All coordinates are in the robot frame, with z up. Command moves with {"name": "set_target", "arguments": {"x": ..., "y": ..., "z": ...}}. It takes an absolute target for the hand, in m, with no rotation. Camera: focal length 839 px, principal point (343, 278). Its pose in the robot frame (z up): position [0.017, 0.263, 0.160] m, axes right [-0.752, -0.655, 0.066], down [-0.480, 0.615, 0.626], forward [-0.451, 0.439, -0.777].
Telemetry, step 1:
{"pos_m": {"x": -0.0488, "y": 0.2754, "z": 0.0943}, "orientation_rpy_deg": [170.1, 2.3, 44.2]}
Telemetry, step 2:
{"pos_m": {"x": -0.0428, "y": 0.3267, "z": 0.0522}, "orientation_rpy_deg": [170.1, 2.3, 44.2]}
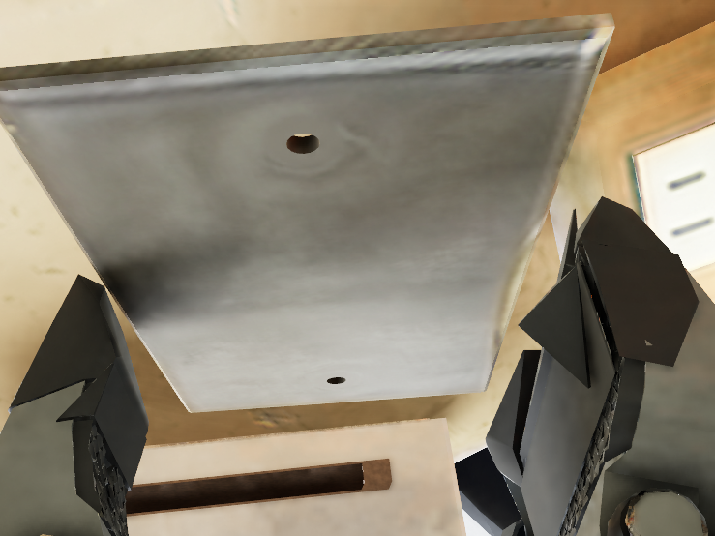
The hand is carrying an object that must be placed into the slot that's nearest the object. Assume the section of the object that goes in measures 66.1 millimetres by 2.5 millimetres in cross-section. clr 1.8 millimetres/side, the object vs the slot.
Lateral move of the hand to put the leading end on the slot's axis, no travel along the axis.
{"name": "set_target", "arguments": {"x": -0.0238, "y": 0.3510, "z": 0.0646}}
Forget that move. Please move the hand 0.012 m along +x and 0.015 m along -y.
{"name": "set_target", "arguments": {"x": -0.0308, "y": 0.3117, "z": 0.0522}}
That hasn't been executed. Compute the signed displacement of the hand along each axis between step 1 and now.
{"x": 0.0060, "y": 0.0513, "z": -0.0421}
